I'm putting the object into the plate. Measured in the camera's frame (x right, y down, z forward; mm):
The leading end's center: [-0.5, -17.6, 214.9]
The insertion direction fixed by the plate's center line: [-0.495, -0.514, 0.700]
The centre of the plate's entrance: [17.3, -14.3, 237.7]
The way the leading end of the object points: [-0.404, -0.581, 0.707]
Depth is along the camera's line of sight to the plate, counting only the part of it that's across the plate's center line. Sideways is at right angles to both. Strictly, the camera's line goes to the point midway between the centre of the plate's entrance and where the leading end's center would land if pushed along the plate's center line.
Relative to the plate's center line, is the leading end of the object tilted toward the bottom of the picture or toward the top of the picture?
Up

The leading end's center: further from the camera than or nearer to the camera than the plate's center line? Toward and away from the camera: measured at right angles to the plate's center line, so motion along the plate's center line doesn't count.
Nearer

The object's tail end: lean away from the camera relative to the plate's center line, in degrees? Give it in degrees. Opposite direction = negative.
-2
